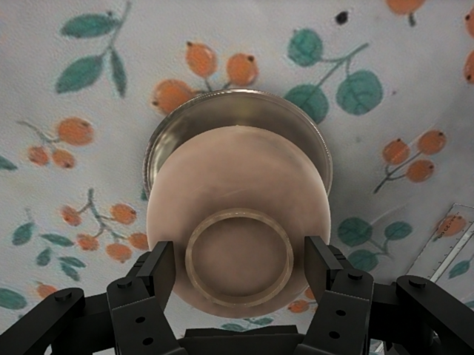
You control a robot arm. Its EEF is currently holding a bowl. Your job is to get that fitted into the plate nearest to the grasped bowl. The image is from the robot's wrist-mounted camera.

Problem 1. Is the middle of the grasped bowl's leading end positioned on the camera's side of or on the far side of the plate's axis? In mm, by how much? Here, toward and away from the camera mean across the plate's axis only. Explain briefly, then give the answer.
Leading end at (238, 214), plate at (237, 184)
Gap along the axis ≈ 29.1 mm
Pushed straight in, it lands at (237, 191)
Its miss has a component of 6.8 px away from the camera
Scale that way ≈ 1.13 px/mm
Offset = 6.8 / 1.13 = 6.0 mm
So: 6.0 mm to the far side
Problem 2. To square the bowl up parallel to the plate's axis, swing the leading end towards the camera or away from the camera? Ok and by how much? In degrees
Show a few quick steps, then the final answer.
If it were straight, the bowl would be seen about 36° from end-on
It's seen about 23° from end-on
Its tail end leans 36 - 23 = 13° towards the camera, so its leading end points away from the camera
So: 13 degrees towards
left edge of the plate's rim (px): (148, 186)
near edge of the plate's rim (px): (235, 95)
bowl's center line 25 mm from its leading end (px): (238, 230)
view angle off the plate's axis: 31 degrees
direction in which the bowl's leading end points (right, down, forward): [0.00, -0.28, 0.96]
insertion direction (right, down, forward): [-0.01, -0.49, 0.87]
